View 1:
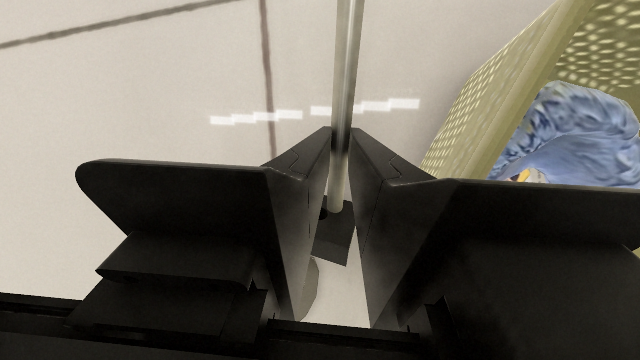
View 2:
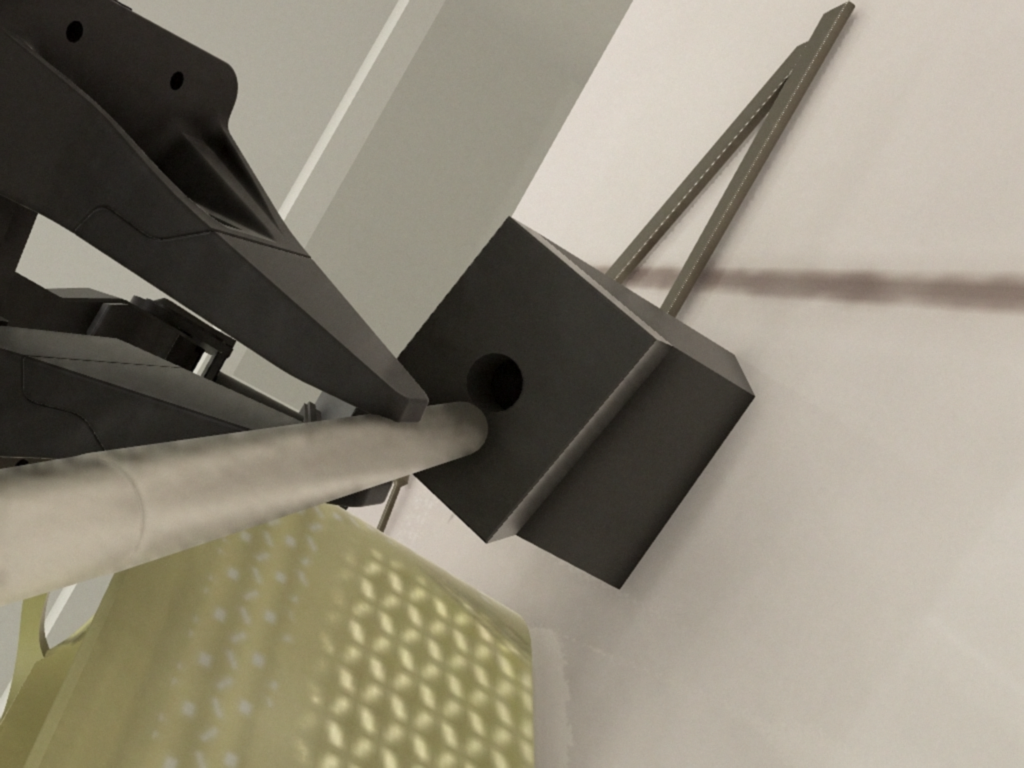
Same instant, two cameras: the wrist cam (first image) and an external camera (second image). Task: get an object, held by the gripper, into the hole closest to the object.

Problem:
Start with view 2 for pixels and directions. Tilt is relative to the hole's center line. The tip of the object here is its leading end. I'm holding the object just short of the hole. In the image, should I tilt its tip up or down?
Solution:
Down
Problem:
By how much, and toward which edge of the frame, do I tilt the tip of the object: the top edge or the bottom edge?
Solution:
3° toward the bottom edge
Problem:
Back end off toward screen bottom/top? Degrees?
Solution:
Toward screen bottom, 3°
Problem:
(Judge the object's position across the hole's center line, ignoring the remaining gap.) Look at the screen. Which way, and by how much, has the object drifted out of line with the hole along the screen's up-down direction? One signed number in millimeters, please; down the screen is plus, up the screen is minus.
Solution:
+8 mm
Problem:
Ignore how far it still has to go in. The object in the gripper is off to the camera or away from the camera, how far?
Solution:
Away from the camera, 3 mm.
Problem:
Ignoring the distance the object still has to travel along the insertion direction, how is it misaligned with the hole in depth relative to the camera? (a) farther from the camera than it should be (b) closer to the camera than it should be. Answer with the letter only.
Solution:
a
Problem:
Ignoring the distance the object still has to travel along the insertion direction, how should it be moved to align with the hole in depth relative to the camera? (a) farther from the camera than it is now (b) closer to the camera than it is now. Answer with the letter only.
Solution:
b
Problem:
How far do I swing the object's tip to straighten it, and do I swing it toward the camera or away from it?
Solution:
6°, toward the camera
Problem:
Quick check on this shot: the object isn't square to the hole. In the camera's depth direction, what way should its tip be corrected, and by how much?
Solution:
Toward the camera, 6°
